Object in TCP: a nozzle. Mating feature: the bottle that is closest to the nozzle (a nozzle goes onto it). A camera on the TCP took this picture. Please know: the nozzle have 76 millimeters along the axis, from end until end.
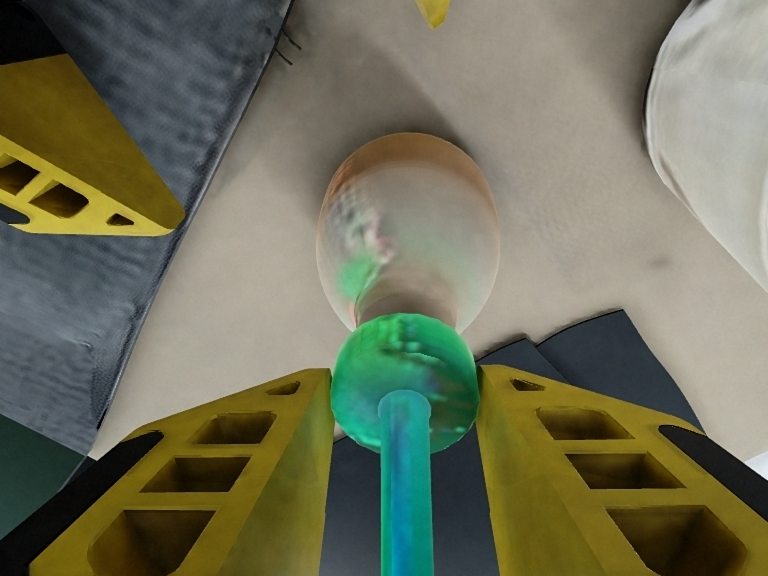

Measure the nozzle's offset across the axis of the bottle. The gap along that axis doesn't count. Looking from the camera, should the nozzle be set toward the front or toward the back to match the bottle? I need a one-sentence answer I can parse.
It should be set toward the front.
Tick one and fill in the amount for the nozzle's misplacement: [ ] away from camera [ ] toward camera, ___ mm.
Away from camera, 1.6 mm
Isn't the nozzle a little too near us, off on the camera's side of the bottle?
No
